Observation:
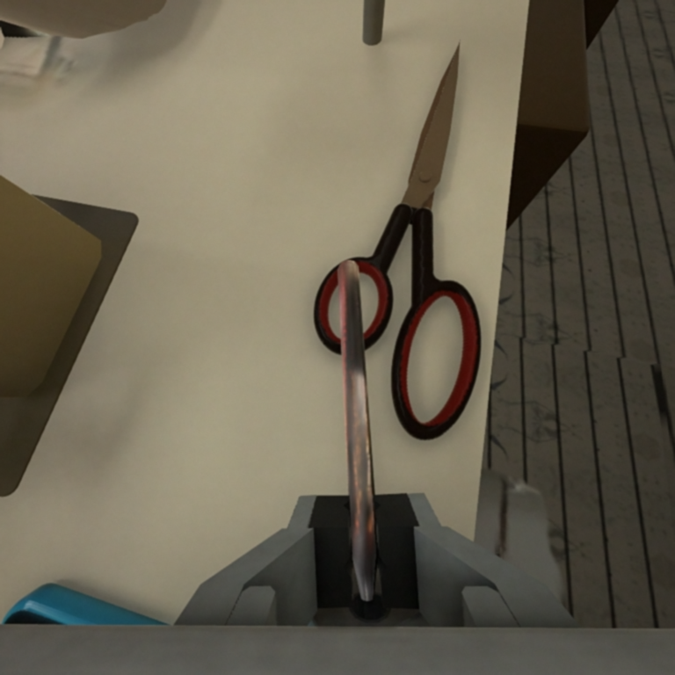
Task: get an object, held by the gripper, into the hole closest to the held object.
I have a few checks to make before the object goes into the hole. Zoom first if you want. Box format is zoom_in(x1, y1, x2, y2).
zoom_in(300, 450, 470, 620)
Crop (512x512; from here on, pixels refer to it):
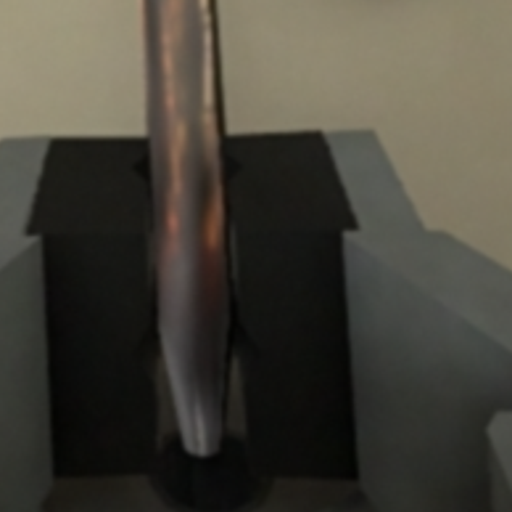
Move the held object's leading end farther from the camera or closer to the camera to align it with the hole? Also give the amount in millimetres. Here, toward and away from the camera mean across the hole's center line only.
0.4 mm closer
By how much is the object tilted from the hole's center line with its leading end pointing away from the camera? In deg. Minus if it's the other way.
-7
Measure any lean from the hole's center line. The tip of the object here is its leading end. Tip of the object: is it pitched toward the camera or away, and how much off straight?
Toward, 7°
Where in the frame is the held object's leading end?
[203, 444]
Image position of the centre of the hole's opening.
[208, 469]
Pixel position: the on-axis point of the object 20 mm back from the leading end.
[187, 177]
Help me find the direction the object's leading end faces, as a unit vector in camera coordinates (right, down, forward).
[0.04, 0.93, -0.36]
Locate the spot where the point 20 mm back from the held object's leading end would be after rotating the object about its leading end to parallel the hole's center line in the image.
[188, 186]
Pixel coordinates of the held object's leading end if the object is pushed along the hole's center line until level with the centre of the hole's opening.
[205, 466]
